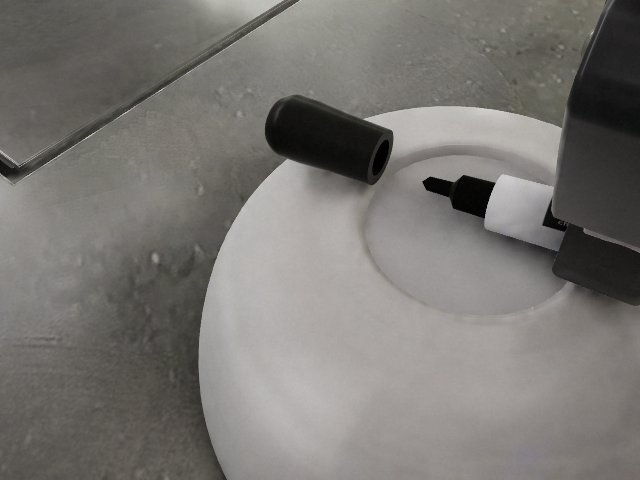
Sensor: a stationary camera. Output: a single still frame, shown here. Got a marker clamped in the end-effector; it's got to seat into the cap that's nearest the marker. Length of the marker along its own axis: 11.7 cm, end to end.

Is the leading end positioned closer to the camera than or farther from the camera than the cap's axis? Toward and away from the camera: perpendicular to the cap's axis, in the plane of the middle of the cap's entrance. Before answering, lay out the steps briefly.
Leading end at [421, 181], cap at [380, 157]
Gap along the axis ≈ 12.5 mm
Pushed straight in, it lands at [381, 167]
Its miss has a component of 3.9 px farther from the camera
Scale that way ≈ 1.06 px/mm
Offset = 3.9 / 1.06 = 3.7 mm
=> Farther

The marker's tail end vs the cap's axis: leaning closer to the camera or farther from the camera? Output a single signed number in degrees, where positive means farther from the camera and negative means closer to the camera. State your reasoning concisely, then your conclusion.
If it were straight, the marker would be seen about 77° from end-on
It's seen about 72° from end-on
Its tail end leans 77 - 72 = 5° closer to the camera, so its leading end points farther from the camera
=> -5

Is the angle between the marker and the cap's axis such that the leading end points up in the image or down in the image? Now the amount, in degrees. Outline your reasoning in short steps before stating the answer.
Leading end at [421, 181]
30 mm back along its center line: [528, 211]
If it were straight, that would be at [527, 219]
The difference has a component of 7.9 px up in the image
At about 3.88 px/mm, that's 7.9 / 3.88 = 2.0 mm
Its tail end leans asin(2.0 / 30) = 4° that way, so its leading end points down in the image
=> 4° down
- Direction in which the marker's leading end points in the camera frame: [-0.85, -0.30, 0.43]
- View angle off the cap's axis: 72°
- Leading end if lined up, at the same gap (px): [422, 172]
